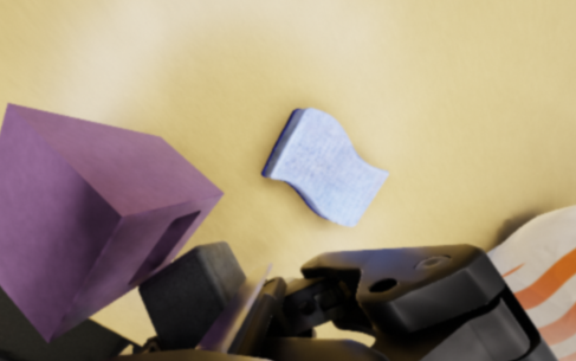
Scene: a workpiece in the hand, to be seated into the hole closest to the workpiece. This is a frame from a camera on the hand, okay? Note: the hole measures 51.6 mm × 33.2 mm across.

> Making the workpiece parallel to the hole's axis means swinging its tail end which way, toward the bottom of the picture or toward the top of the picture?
Up
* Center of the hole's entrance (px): x=165, y=247
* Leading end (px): x=181, y=261
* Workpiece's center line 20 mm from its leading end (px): x=196, y=294
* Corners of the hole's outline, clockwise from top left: x=173, y=218, x=202, y=209, x=159, y=266, x=125, y=287
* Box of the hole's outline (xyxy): [125, 209, 202, 287]
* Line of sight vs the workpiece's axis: 82°
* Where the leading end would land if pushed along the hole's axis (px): x=165, y=246
